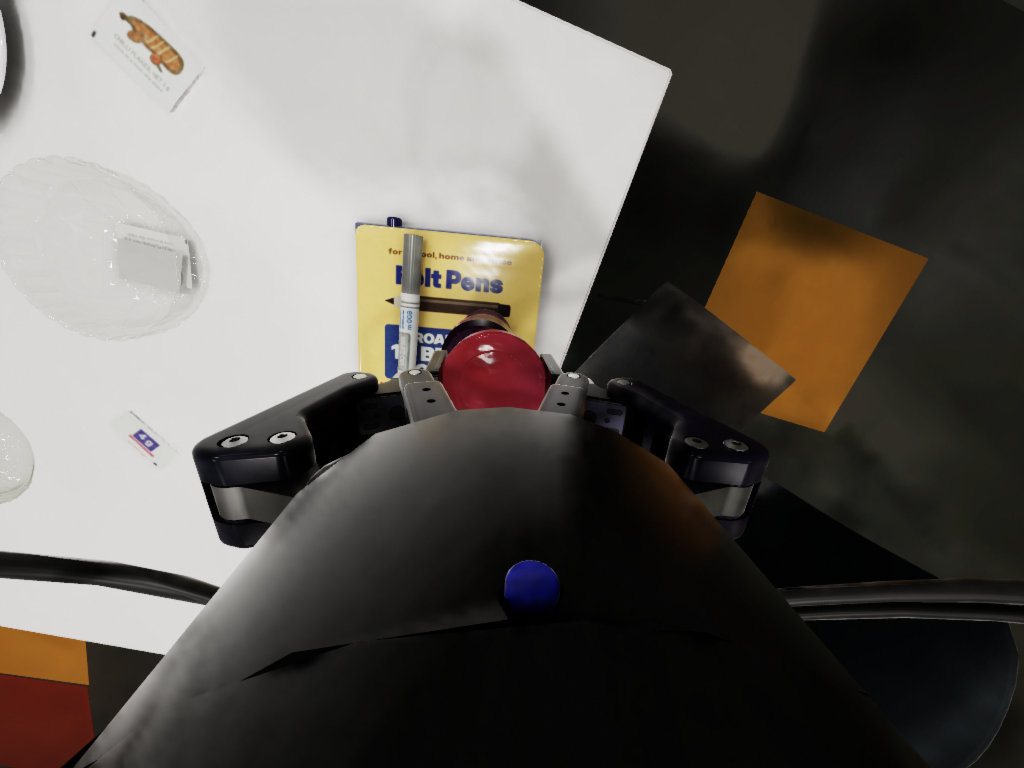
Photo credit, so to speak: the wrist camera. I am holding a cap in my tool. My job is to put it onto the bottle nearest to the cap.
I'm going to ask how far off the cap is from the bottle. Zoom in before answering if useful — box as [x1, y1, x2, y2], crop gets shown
[400, 250, 580, 430]
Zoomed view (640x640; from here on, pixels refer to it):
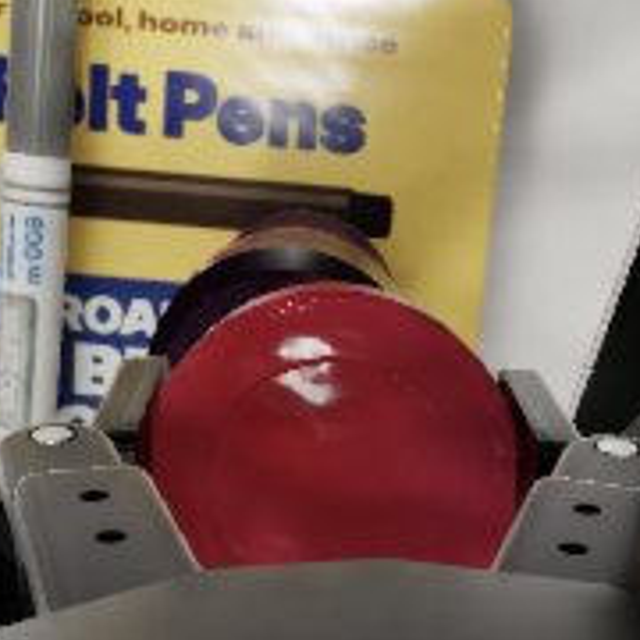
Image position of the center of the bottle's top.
(281, 402)
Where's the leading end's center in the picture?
(331, 455)
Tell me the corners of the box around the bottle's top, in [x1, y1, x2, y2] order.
[156, 277, 404, 519]
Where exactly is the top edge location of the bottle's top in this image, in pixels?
(278, 275)
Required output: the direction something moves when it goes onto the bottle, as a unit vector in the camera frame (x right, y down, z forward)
[-0.04, -0.28, 0.96]
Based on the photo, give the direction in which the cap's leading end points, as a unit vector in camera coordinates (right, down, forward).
[-0.06, -0.20, 0.98]
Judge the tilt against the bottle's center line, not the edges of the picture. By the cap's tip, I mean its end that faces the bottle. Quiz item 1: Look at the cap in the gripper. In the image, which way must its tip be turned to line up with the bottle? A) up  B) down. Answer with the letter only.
A
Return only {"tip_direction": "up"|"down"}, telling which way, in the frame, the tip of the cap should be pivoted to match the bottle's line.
{"tip_direction": "up"}
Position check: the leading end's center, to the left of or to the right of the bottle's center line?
right
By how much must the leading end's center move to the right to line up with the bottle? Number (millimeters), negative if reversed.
-8.8
